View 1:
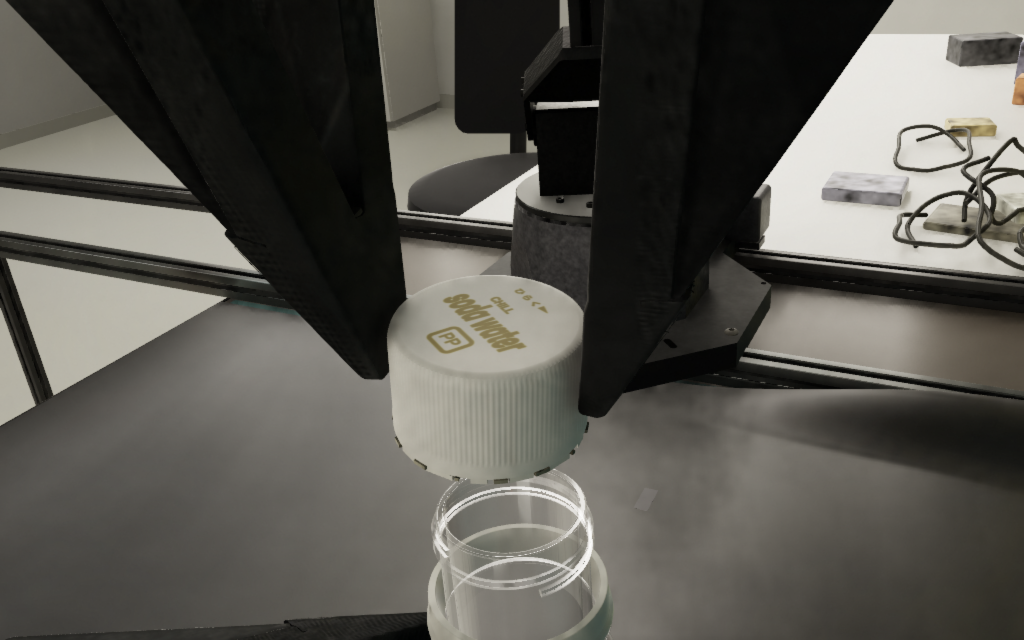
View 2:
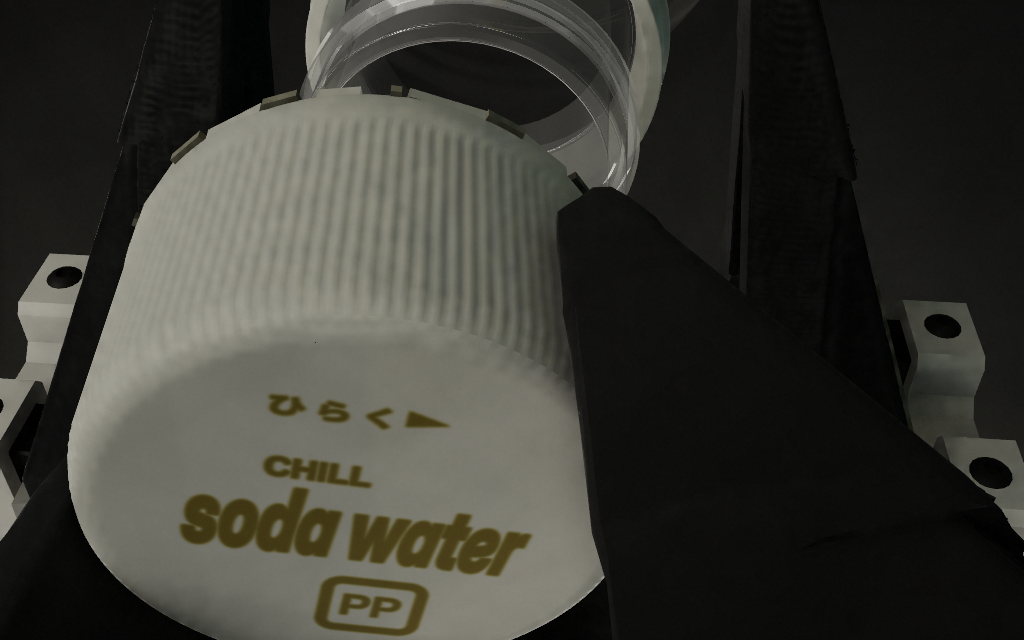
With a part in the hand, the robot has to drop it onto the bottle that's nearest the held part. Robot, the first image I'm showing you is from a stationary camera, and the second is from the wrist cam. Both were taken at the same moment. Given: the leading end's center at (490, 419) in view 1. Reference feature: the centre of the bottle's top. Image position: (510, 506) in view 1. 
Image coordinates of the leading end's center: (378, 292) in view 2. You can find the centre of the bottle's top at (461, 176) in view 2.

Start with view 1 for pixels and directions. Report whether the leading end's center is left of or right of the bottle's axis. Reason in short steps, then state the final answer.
Leading end at (490, 419), bottle at (510, 506)
Gap along the axis ≈ 14.7 mm
Pushed straight on, it lands at (498, 495)
Its miss has a component of 11.6 px left
Scale that way ≈ 6.16 px/mm
Offset = 11.6 / 6.16 = 1.9 mm
Final answer: Left
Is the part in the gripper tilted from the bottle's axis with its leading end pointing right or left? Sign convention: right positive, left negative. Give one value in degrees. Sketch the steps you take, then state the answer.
Leading end at (490, 419)
10 mm back along its center line: (489, 366)
If it were straight, that would be at (485, 363)
The difference has a component of 4.0 px right
At about 6.61 px/mm, that's 4.0 / 6.61 = 0.6 mm
Its back end leans asin(0.6 / 10) = 3° that way, so its leading end points left
Final answer: -3
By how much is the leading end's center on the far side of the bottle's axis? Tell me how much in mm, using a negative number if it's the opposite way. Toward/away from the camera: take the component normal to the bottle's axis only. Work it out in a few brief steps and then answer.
View 1: leading end at (490, 419), bottle at (510, 506)
View 2: leading end at (378, 292), bottle at (461, 176)
Let g be the gap along the axis, d the offset away from view 1's camera, and s the offset to the right in view 1
s ≈ -1.9 mm
In view 1 it looks 13.6 mm out along the axis: 0.79 g + 0.61 d = 13.6
In view 2 it looks -3.8 mm across the axis (right is positive): -0.87 d + 0.5 s = -3.8
Solving: g = 14.7 mm, d = 3.3 mm
Final answer: 3.3
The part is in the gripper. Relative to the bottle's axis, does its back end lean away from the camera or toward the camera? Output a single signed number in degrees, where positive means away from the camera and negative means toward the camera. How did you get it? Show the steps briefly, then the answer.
If it were straight, the part would be seen about 58° from end-on
It's seen about 52° from end-on
Its back end leans 58 - 52 = 6° toward the camera, so its leading end points away from the camera
Final answer: -6
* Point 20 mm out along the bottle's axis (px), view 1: (501, 400)
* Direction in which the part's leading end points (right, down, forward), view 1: [0.00, 0.85, 0.53]
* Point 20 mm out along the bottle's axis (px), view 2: (424, 360)
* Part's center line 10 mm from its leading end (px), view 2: (369, 407)
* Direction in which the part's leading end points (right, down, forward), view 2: [-0.04, -0.67, 0.74]
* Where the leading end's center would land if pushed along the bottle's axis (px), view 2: (411, 166)
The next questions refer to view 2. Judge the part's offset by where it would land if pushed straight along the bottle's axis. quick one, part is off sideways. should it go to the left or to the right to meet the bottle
to the right
